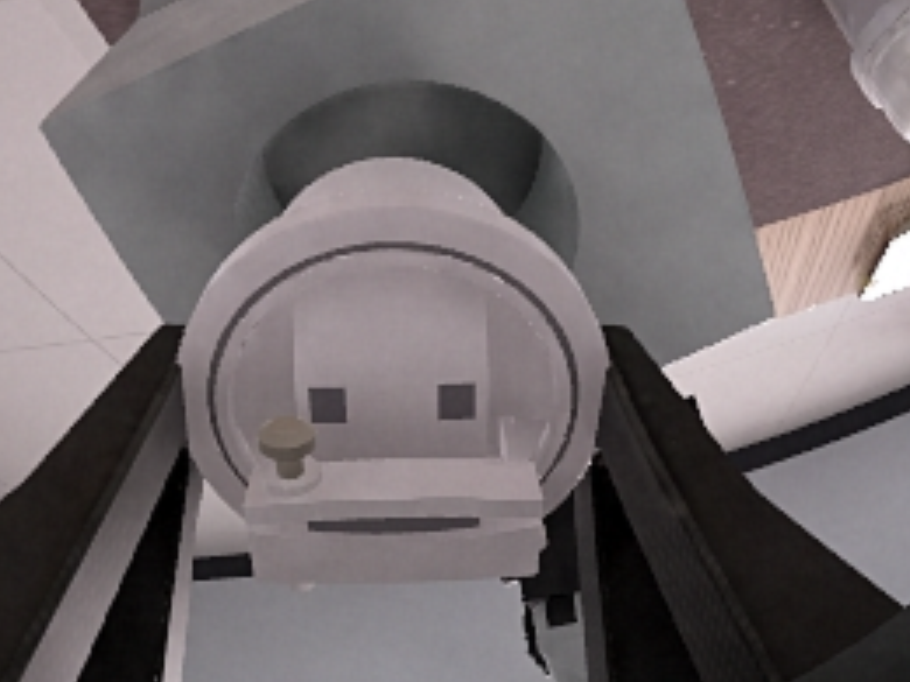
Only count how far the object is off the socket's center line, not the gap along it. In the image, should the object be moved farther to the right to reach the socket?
Yes
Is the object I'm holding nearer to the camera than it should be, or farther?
It's farther than it should be.
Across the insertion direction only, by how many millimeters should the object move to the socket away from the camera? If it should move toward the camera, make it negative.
-3.2 mm
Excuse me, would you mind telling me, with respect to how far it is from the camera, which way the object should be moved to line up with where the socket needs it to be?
Nearer the camera
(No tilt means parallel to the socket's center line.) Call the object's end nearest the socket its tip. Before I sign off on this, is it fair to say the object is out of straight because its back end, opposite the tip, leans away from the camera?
No
